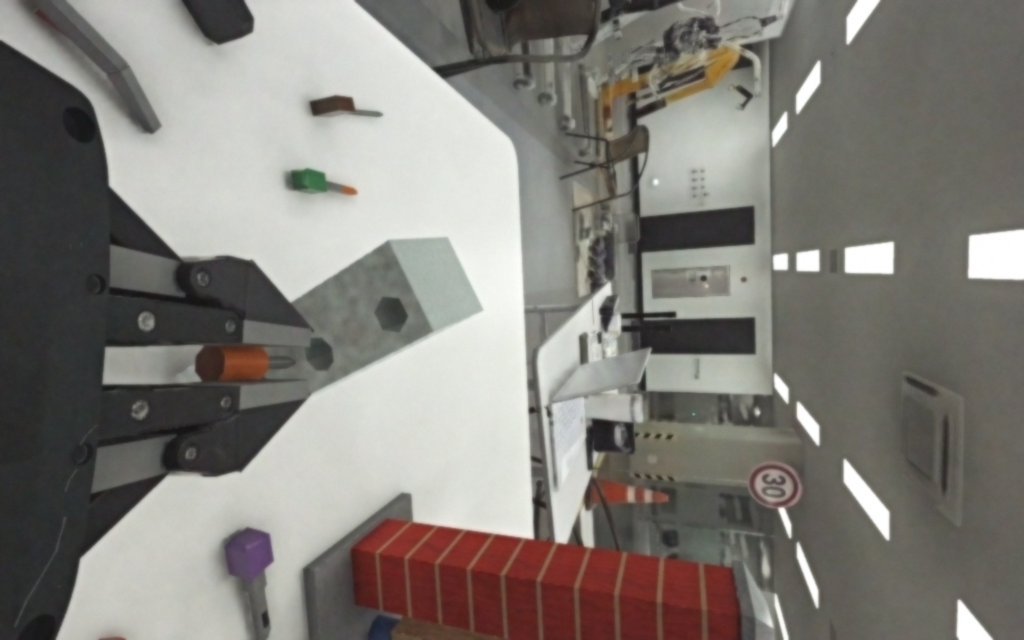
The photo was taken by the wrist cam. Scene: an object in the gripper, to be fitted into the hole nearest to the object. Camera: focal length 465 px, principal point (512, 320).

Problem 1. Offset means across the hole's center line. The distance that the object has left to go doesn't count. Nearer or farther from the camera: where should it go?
nearer
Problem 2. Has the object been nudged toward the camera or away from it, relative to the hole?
Away from it
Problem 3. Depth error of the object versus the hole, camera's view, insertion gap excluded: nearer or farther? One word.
farther
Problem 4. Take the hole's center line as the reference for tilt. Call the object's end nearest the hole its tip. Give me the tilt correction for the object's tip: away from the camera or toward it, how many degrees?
Toward the camera, 8°
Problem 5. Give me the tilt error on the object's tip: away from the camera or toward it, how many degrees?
Away from the camera, 8°
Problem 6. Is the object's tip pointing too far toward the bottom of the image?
Yes
